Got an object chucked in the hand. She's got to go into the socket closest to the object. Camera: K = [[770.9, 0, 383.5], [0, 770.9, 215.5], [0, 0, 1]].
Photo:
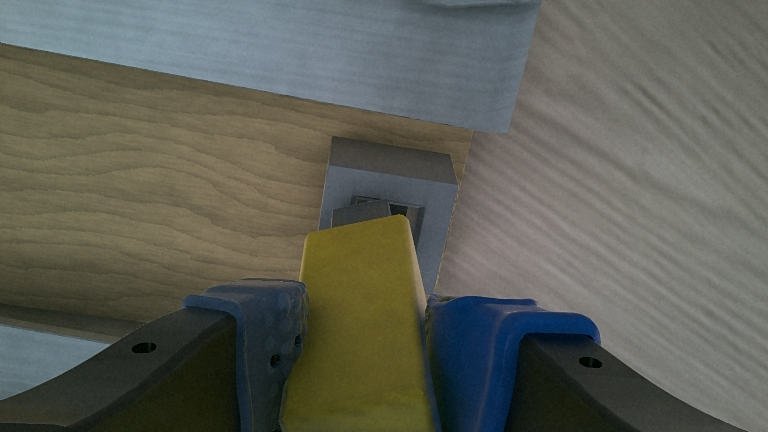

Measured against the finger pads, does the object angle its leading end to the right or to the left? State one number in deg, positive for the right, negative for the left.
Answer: -1
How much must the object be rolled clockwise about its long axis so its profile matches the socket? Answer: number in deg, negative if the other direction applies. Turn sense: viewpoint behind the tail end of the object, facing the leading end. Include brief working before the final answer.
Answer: Across its leading end, its midline runs from x=341, y=228 to x=390, y=218
Matched to the socket, that would run from x=341, y=219 to x=390, y=226
So it's rolled about 22° anticlockwise
So: 22
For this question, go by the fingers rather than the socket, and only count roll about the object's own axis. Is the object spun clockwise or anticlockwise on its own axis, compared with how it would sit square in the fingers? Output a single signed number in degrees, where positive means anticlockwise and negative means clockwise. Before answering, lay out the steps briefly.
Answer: Across its leading end, its midline runs from x=341, y=228 to x=390, y=218
Square in the fingers, that would run from x=340, y=222 to x=390, y=223
So it's rolled about 14° anticlockwise
So: 14
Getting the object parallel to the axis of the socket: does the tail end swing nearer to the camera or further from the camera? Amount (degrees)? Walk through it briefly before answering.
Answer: If it were straight, the object would be seen about 26° from end-on
It's seen about 26° from end-on
Its tail end leans 26 - 26 = 0°
So: 0°
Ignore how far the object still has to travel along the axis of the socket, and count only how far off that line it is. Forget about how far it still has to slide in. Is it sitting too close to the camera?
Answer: Yes
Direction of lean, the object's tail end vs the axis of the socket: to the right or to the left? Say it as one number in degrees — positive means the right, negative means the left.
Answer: 0
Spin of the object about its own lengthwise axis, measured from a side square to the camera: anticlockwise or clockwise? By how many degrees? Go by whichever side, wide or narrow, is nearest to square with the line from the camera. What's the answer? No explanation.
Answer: Anticlockwise, 12°
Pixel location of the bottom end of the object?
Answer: x=365, y=223
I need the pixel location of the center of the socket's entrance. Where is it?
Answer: x=382, y=233
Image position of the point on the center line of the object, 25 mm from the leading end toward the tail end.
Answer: x=366, y=282
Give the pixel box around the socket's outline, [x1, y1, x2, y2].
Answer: [343, 197, 423, 268]
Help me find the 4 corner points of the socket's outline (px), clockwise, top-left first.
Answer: x=354, y=197, x=423, y=207, x=410, y=268, x=343, y=258
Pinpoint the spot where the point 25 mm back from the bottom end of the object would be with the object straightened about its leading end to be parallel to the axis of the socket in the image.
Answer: x=365, y=282
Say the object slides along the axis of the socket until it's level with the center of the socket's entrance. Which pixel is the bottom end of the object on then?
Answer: x=365, y=221
